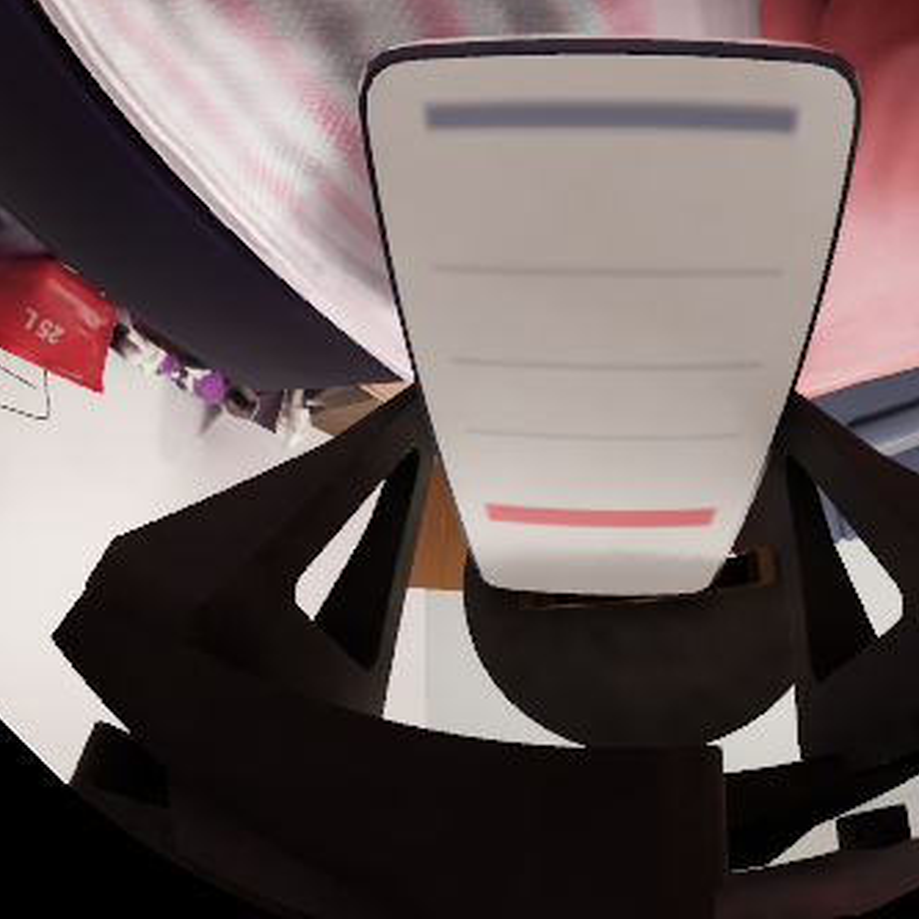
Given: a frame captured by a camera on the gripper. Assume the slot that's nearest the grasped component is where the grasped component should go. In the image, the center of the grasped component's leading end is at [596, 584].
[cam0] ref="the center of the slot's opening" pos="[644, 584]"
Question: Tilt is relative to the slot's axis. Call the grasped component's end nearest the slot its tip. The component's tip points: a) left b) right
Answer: a
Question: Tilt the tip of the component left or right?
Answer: Right
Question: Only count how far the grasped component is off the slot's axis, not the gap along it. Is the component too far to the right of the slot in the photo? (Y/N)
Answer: N
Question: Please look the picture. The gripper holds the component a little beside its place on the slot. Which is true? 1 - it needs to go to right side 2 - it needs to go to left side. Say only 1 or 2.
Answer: 1
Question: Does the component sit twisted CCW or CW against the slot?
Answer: It sits twisted 4° CW.
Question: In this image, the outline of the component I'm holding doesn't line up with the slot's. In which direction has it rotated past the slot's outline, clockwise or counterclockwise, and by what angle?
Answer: Clockwise, 4°.
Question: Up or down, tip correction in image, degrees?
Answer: Up 24°
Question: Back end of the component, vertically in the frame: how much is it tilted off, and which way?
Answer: 24°, up
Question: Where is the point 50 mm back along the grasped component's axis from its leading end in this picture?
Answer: [600, 511]
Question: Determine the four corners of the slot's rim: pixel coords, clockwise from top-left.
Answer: [531, 574], [756, 549], [761, 583], [532, 607]
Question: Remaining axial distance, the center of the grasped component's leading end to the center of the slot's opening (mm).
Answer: Unclear from nearly end-on: probably 0 to 19 mm. A side view would settle it.
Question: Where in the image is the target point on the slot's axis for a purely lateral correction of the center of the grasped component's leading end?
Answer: [642, 584]
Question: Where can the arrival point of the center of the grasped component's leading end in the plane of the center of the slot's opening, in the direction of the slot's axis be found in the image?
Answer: [600, 584]
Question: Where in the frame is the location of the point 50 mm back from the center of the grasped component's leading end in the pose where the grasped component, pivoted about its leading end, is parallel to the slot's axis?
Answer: [564, 586]
